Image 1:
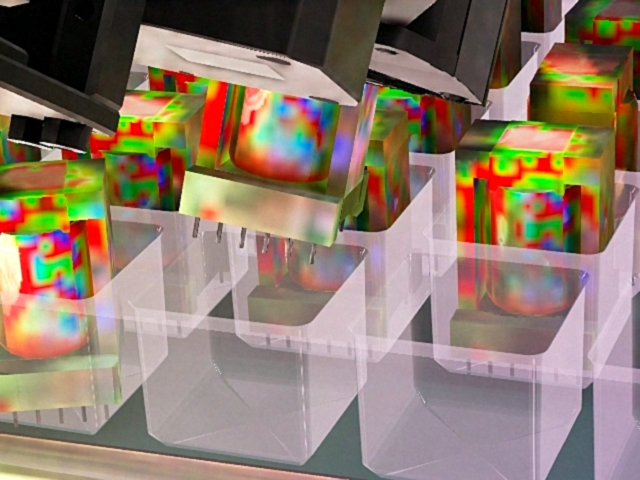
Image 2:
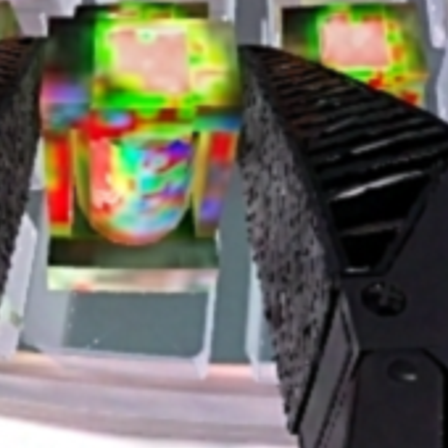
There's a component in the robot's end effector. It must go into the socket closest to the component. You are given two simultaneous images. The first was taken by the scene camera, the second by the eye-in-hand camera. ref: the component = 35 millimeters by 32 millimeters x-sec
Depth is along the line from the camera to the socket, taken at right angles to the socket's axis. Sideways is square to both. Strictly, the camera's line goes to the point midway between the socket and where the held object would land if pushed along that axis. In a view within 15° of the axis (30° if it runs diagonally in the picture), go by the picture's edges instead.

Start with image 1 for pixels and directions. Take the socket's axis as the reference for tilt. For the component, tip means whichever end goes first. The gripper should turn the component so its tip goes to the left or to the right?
So the tip goes to the right.

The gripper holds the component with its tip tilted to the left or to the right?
The tip is tilted to the left.

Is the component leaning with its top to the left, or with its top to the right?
Top to the right

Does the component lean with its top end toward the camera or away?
away

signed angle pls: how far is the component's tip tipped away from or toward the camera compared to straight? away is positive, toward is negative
-8°

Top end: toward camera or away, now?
away

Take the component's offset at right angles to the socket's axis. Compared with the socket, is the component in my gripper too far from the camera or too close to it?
It's too far from the camera.

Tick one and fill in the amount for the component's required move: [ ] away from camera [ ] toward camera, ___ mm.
Toward camera, 4 mm

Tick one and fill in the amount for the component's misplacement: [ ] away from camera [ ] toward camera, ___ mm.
Away from camera, 4 mm

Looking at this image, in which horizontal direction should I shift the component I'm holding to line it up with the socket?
To the left.

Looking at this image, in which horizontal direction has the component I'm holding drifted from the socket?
To the right.
